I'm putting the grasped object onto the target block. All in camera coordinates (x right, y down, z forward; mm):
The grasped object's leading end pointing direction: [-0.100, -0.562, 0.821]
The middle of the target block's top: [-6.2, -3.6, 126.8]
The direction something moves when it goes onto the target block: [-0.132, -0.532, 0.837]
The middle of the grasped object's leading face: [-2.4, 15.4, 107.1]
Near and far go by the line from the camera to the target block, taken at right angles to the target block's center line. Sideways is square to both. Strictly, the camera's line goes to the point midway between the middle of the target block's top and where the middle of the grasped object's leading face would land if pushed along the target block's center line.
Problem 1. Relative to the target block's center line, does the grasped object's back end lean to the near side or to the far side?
far side
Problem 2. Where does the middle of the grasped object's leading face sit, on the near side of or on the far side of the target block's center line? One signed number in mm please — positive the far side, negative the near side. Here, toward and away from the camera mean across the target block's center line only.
5
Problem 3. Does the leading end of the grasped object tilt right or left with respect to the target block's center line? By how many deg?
2 degrees right
